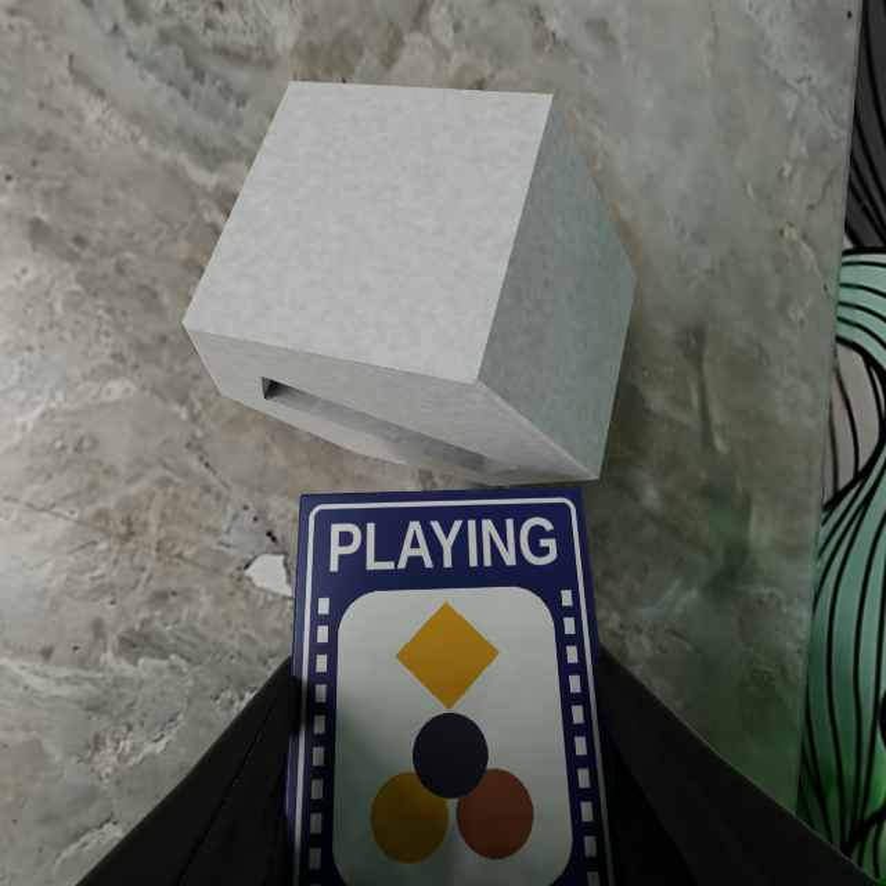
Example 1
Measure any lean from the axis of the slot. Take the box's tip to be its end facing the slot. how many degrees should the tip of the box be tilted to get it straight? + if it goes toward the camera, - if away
+3°
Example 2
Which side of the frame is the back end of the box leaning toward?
Right
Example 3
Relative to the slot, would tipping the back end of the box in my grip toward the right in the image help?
No
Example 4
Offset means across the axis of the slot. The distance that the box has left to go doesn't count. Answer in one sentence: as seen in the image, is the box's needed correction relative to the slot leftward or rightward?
Its needed correction is leftward.
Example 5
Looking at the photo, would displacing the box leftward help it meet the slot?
Yes
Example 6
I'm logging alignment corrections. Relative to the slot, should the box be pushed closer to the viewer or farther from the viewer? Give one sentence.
It should be pushed farther from the viewer.
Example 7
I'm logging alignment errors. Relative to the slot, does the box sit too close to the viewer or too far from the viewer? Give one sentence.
It sits too close to the viewer.
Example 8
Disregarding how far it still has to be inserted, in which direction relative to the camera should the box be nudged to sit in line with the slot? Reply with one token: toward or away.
away
